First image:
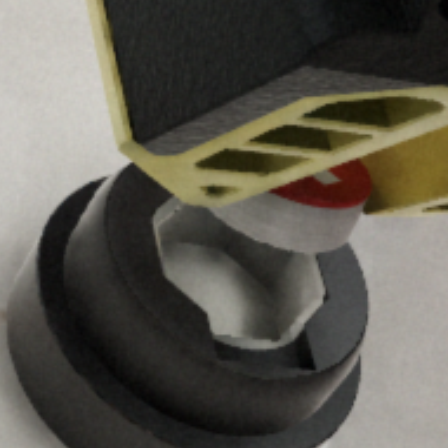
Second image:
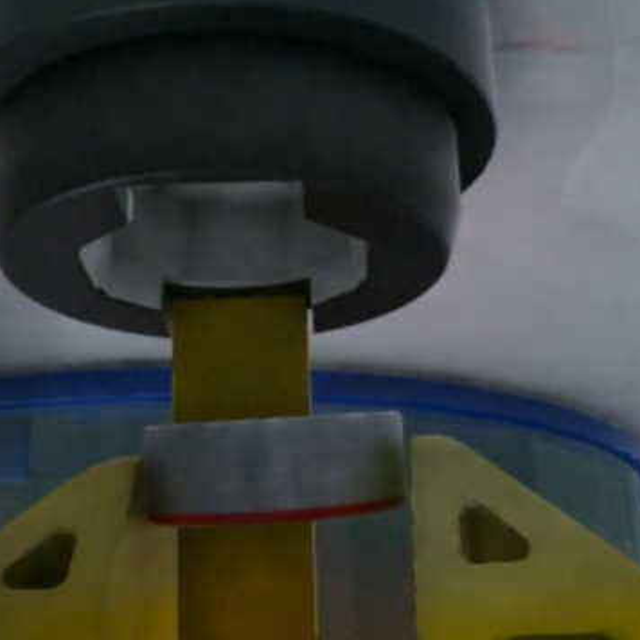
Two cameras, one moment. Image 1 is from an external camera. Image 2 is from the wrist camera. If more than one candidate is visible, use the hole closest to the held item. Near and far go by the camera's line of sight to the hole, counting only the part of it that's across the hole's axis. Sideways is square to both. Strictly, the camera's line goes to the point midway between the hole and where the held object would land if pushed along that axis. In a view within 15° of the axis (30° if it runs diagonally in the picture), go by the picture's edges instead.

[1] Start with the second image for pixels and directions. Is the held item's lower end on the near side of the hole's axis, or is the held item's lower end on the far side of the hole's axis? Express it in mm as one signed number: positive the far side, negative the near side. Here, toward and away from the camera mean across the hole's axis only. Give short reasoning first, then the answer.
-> The second image: leading end at (272, 418), hole at (224, 262)
The first image: leading end at (271, 204), hole at (243, 266)
Let g be the gap along the axis, d the offset away from the second image's camera, and s the offset to the right in the second image
s ≈ 4.1 mm
In the second image it looks 13.4 mm out along the axis: 0.92 g + 0.38 d - 0.01 s = 13.4
In the first image it looks -1.8 mm across the axis (right is positive): -0.56 d - 0.83 s = -1.8
Solving: g = 15.8 mm, d = -2.9 mm
Answer: -2.9
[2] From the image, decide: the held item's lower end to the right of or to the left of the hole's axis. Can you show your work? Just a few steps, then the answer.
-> Leading end at (272, 418), hole at (224, 262)
Gap along the axis ≈ 15.7 mm
Pushed straight in, it lands at (270, 250)
Its miss has a component of 45.6 px right
Scale that way ≈ 11.1 px/mm
Offset = 45.6 / 11.1 = 4.1 mm
Answer: right
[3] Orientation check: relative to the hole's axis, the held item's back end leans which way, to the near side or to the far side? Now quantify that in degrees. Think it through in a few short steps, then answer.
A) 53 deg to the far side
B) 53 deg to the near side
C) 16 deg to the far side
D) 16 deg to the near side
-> If it were straight, the held item would be seen about 74° from end-on
It's seen about 90° from end-on
Its back end leans 90 - 74 = 16° to the far side, so its leading end points to the near side
Answer: C
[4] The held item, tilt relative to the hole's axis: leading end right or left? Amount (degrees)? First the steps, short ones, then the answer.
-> Leading end at (272, 418)
10 mm back along its center line: (279, 537)
If it were straight, that would be at (274, 535)
The difference has a component of 5.4 px right
At about 11.98 px/mm, that's 5.4 / 11.98 = 0.5 mm
Its back end leans asin(0.5 / 10) = 3° that way, so its leading end points left
Answer: 3 deg left
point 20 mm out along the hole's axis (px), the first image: (310, 173)
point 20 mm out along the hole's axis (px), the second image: (225, 477)
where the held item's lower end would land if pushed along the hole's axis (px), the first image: (219, 276)
